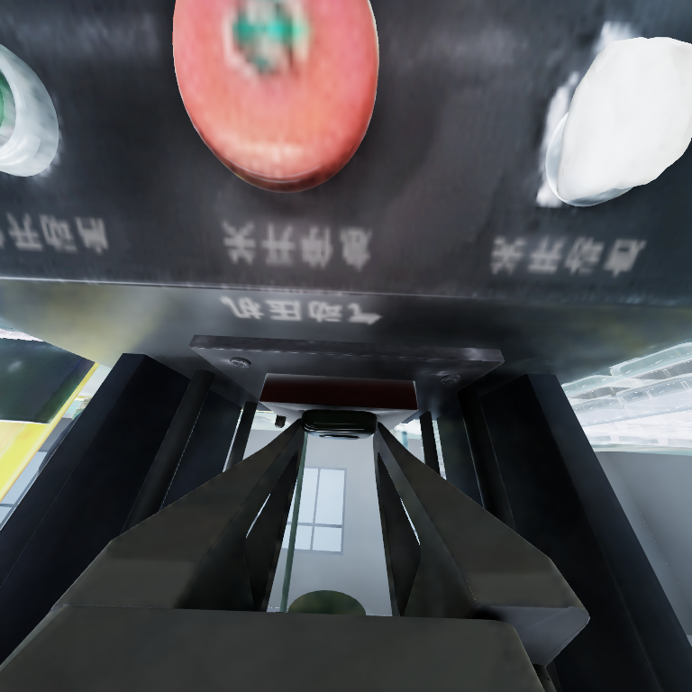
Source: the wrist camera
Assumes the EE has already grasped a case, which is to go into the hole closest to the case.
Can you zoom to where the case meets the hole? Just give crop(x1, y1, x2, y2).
crop(230, 300, 440, 510)
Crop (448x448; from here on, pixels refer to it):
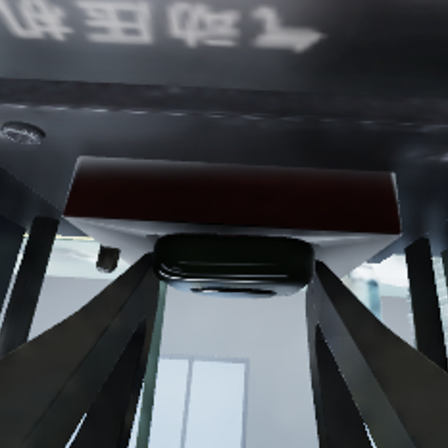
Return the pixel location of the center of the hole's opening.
x=234, y=256
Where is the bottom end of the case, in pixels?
x=235, y=249
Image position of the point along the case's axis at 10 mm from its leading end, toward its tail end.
x=233, y=289
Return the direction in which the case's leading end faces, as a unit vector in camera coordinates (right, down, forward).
[0.03, -0.88, 0.48]
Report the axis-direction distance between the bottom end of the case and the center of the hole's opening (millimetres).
1.2
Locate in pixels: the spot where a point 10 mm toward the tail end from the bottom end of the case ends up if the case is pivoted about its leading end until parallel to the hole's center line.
x=233, y=289
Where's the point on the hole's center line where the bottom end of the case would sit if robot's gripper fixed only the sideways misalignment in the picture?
x=233, y=260
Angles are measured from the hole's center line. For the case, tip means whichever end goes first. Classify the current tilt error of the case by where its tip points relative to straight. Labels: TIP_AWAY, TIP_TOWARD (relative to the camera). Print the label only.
TIP_TOWARD
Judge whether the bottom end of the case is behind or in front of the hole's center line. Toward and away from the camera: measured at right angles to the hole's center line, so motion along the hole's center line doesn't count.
In front
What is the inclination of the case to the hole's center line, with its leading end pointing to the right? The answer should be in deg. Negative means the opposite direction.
-1
